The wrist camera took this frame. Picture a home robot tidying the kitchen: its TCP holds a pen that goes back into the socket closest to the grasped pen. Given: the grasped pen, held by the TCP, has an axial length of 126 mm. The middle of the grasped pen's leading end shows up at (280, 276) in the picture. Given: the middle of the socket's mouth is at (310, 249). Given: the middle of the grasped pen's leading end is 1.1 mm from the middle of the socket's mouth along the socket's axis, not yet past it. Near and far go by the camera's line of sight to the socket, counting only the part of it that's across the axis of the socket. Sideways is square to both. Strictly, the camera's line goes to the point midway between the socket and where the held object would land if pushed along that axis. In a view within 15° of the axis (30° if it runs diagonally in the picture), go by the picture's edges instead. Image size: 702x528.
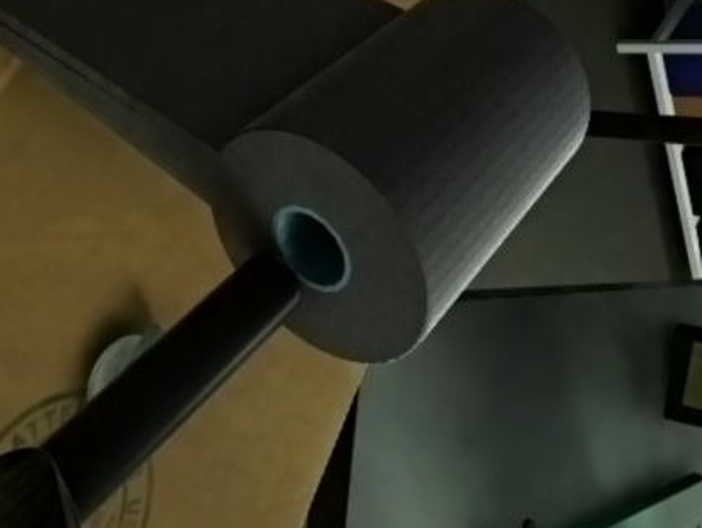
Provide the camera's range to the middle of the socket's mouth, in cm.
13.7 cm
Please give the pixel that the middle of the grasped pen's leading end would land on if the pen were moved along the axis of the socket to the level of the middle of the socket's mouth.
(285, 272)
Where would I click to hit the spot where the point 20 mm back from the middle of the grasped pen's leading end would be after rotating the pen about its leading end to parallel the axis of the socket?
(191, 359)
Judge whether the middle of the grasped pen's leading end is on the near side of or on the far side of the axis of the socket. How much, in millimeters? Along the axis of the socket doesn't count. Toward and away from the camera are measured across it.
far side, 8.6 mm
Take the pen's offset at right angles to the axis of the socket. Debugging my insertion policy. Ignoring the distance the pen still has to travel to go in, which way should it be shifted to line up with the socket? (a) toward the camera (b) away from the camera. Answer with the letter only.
a
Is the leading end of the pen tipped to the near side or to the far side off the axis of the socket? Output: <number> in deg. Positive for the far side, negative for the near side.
-3
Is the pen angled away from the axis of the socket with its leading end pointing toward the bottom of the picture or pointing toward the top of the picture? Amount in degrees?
0°
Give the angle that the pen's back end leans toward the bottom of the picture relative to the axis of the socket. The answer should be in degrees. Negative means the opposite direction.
0
